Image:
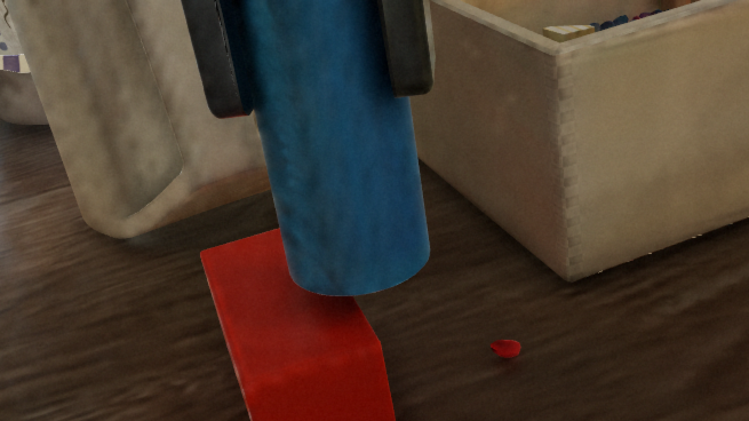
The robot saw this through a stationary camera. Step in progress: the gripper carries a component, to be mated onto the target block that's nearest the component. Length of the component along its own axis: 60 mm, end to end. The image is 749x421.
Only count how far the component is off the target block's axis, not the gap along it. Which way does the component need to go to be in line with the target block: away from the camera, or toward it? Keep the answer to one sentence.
It needs to go away from the camera.

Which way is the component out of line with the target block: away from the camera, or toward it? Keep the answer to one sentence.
It is out of line toward the camera.

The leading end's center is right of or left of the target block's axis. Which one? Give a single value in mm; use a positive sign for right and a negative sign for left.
17.9

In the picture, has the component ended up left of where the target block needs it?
No

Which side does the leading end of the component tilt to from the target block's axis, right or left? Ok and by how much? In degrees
left, 1°

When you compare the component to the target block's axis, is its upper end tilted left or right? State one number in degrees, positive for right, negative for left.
1

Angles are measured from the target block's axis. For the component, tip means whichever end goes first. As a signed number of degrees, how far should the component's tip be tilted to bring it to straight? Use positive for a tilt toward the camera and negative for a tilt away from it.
-3°

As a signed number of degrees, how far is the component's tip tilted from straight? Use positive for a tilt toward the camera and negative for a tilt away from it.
+3°
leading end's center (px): (359, 261)
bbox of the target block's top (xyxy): [197, 217, 382, 385]
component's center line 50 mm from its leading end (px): (318, 21)
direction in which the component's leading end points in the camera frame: [0.17, 0.88, 0.44]
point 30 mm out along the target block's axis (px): (248, 165)
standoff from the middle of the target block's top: 6.5 mm
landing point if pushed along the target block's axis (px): (364, 287)
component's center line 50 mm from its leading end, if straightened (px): (314, 26)
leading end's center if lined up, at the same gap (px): (273, 264)
